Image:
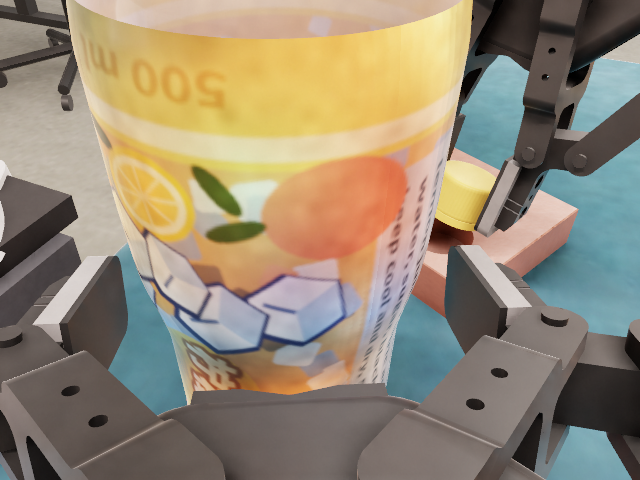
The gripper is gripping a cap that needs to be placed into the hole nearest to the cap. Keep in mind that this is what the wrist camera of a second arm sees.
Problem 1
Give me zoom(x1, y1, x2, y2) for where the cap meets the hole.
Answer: zoom(380, 170, 520, 310)
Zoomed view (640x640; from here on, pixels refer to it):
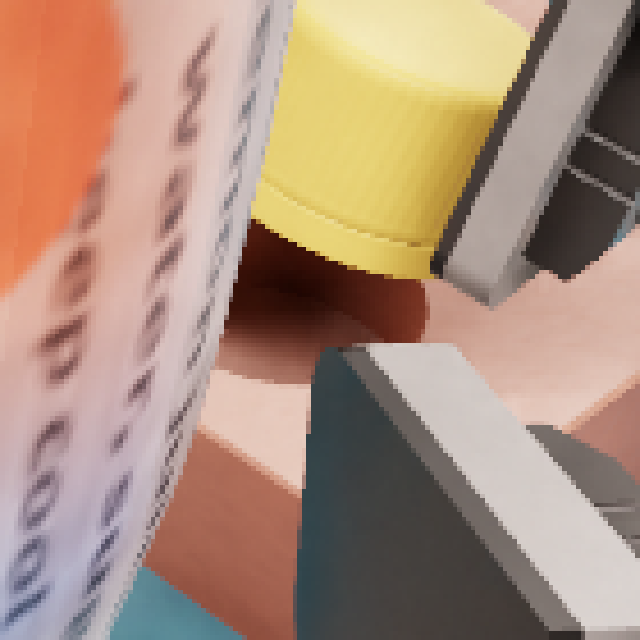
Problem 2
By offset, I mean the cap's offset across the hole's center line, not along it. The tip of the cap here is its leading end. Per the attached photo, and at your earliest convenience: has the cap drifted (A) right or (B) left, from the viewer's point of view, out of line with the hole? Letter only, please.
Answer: A
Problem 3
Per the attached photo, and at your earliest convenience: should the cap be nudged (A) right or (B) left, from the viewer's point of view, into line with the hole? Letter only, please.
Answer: B
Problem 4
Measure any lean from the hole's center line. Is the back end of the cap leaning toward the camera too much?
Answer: No
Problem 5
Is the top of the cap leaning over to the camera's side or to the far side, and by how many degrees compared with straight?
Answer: To the far side, 10 degrees.
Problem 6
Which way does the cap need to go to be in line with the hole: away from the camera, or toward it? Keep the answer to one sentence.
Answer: It needs to go away from the camera.
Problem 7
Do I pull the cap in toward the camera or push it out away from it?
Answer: Push it out away from the camera, 3 mm.
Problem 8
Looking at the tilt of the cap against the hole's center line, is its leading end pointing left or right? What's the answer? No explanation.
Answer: left
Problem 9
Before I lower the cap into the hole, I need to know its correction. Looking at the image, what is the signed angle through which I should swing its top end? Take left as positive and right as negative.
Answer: 12°
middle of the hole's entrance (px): (278, 289)
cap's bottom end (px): (343, 194)
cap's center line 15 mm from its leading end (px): (401, 69)
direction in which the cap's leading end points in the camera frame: [-0.27, 0.81, 0.52]
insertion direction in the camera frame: [-0.02, 0.77, 0.64]
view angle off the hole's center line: 52 deg
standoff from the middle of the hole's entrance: 16 mm
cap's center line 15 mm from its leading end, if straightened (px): (368, 73)
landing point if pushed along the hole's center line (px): (319, 312)
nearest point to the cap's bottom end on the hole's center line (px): (301, 172)
